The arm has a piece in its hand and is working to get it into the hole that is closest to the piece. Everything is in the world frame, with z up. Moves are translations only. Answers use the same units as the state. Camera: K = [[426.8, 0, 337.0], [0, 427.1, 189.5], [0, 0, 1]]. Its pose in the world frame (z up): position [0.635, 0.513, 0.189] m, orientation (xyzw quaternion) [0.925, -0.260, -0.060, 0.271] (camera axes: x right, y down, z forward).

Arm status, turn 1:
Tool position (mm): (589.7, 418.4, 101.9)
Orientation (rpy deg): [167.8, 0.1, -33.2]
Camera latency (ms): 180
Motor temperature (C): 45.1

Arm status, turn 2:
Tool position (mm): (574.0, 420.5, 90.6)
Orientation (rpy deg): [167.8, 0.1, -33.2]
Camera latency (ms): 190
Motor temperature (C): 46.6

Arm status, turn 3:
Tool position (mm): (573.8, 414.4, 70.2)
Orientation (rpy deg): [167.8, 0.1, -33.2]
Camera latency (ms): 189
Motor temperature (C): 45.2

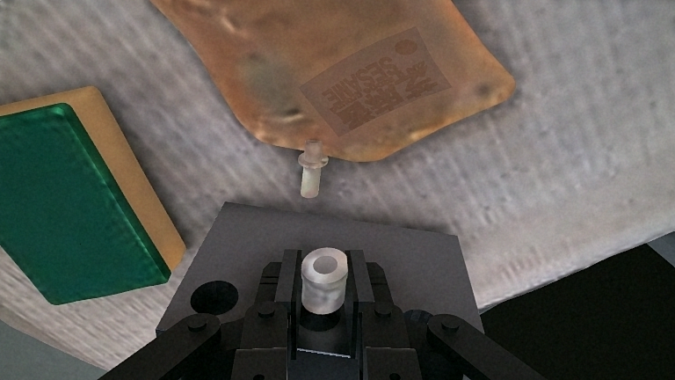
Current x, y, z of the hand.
(573.8, 414.4, 70.2)
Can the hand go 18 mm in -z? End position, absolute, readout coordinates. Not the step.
(573.8, 414.4, 52.2)
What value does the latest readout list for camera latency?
189 ms
